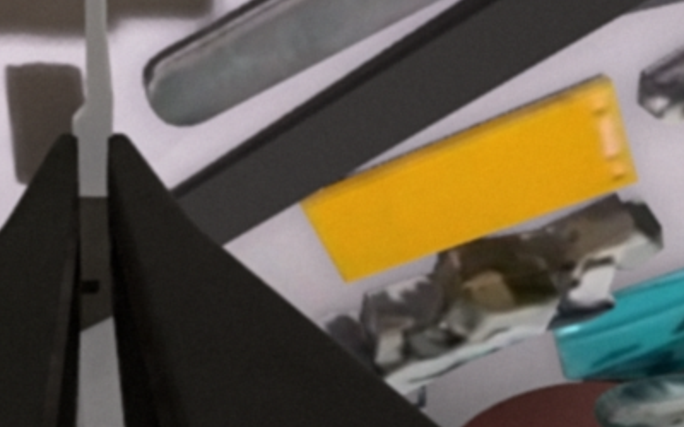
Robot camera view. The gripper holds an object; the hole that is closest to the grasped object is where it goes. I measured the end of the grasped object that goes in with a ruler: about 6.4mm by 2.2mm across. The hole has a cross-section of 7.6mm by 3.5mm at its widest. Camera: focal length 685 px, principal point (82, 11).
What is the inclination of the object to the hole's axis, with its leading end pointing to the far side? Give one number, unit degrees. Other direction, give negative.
19.5
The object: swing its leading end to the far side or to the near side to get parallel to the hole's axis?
Near side
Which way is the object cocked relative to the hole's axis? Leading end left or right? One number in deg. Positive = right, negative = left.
-0.3
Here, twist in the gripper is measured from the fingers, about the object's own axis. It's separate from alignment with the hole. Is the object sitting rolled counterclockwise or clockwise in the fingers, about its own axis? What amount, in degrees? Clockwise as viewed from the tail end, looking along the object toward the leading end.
Clockwise, 2.2 degrees
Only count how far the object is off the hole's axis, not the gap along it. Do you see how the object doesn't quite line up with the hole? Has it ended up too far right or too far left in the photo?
It's ended up too far right.
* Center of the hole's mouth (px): (79, 286)
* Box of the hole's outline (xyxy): [59, 279, 99, 294]
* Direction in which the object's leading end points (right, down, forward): [0.03, 0.70, 0.71]
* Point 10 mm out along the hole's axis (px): (77, 247)
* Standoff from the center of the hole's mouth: 0.023 m
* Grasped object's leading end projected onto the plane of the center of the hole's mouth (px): (97, 285)
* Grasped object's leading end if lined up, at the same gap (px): (73, 193)
